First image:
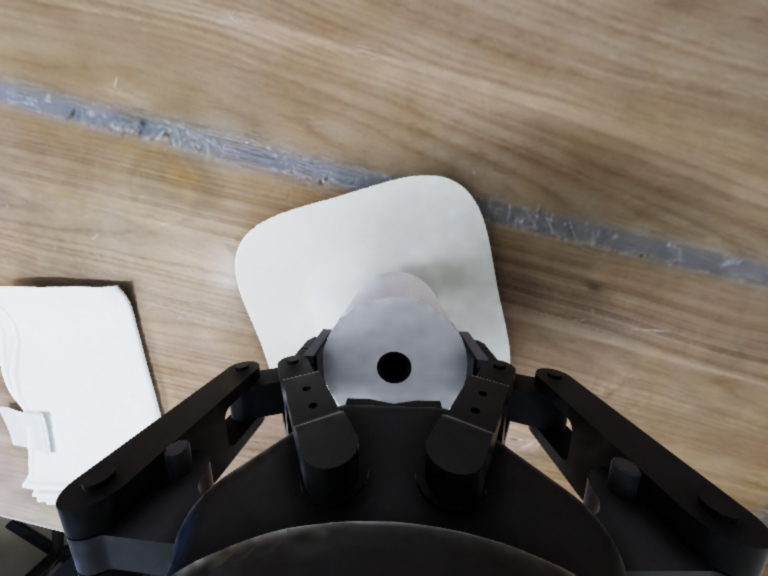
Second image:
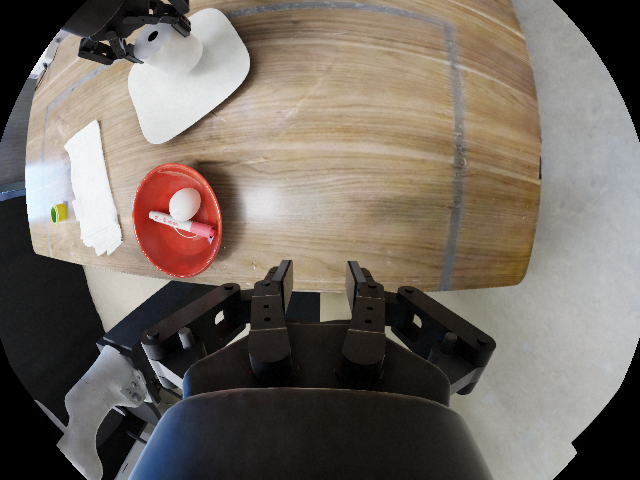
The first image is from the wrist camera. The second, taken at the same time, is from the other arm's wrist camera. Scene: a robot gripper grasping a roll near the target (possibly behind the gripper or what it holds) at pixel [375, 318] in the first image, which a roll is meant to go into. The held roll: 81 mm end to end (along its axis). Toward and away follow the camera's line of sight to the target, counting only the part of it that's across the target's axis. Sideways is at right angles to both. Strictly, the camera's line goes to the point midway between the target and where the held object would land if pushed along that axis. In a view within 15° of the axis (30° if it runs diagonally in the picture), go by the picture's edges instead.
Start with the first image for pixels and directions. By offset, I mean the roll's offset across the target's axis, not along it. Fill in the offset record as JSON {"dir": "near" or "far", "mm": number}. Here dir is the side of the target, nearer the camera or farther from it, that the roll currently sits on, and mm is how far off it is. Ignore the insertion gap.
{"dir": "near", "mm": 11.0}
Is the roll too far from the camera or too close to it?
Too close to the camera, by 11.0 mm.
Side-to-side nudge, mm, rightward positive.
-16.0 mm
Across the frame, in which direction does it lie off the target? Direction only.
right
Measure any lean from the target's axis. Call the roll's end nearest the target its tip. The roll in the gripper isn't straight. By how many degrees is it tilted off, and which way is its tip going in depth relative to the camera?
2°, tip toward the camera
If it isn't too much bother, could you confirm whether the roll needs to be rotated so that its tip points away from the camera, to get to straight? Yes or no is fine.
Yes
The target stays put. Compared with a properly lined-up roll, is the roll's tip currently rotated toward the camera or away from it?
The tip is rotated 2° toward the camera.
